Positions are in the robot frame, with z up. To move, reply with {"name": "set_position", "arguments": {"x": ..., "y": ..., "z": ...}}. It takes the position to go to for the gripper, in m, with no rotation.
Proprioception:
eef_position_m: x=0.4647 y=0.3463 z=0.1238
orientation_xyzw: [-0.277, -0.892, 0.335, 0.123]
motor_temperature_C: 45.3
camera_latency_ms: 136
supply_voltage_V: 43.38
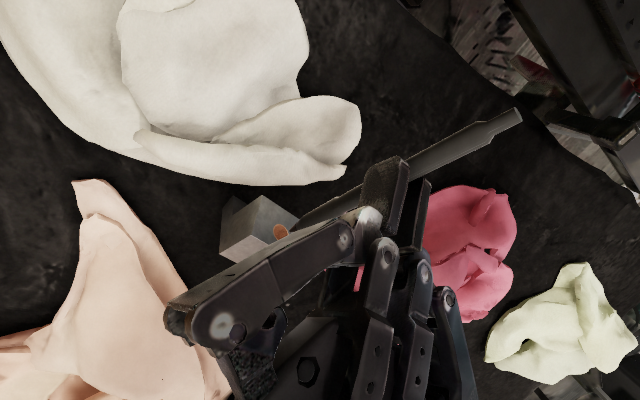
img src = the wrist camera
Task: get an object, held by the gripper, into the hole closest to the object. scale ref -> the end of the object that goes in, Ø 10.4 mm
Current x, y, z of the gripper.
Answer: x=0.4647 y=0.3463 z=0.1238
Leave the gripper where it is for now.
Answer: {"name": "set_position", "arguments": {"x": 0.4647, "y": 0.3463, "z": 0.1238}}
